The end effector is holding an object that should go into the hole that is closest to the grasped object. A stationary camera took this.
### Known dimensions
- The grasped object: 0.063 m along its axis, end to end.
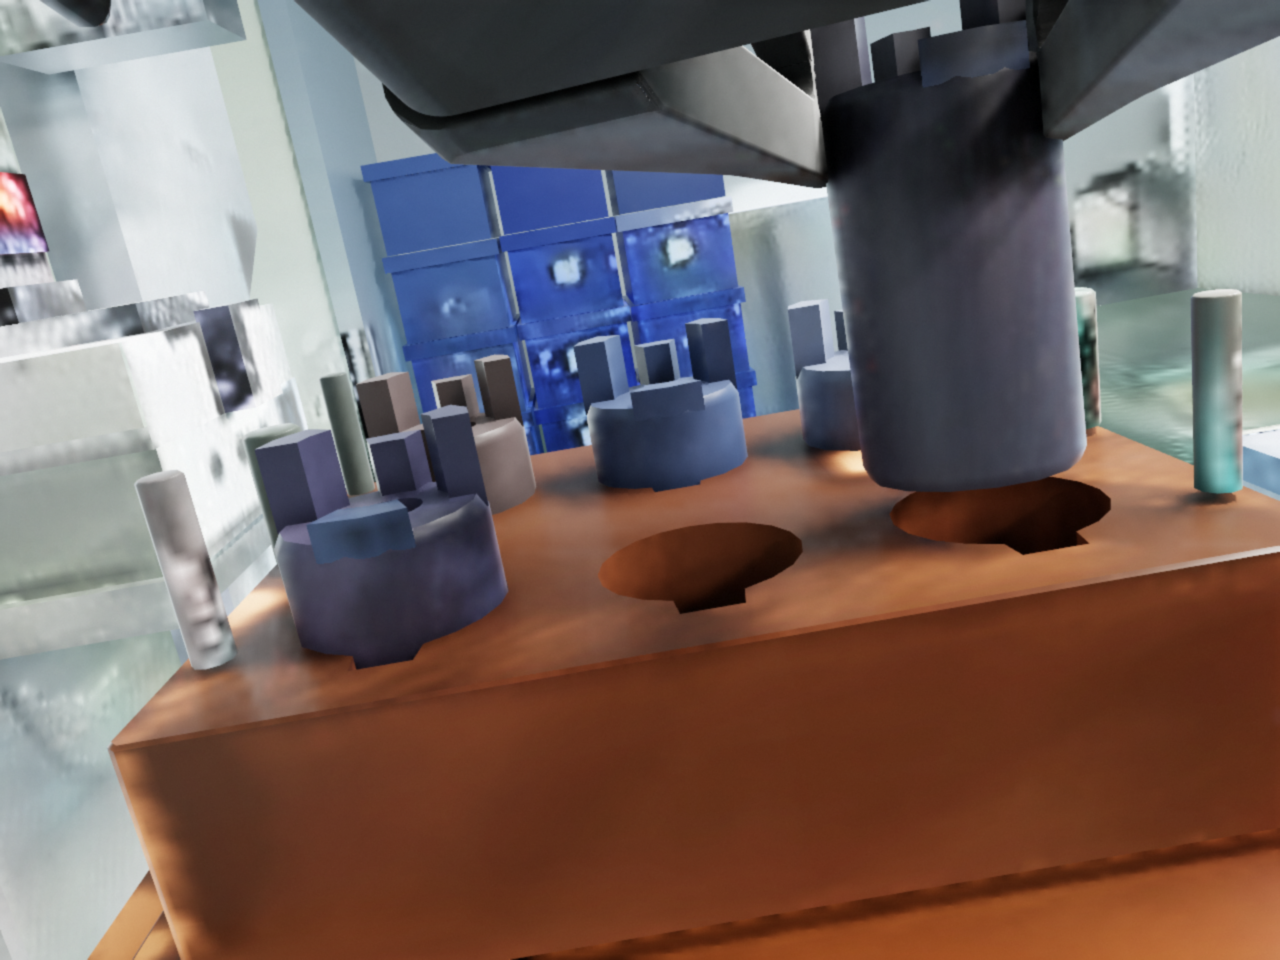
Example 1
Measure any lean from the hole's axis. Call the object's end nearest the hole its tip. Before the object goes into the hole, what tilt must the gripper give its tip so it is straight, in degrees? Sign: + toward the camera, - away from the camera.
-2°
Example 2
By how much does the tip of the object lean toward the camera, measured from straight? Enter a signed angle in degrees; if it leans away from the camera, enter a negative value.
2°
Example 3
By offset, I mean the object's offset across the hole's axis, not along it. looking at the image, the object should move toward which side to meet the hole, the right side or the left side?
the right side
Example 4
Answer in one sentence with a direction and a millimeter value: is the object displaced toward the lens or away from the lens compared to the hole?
It is displaced 1.3 mm away from the lens.
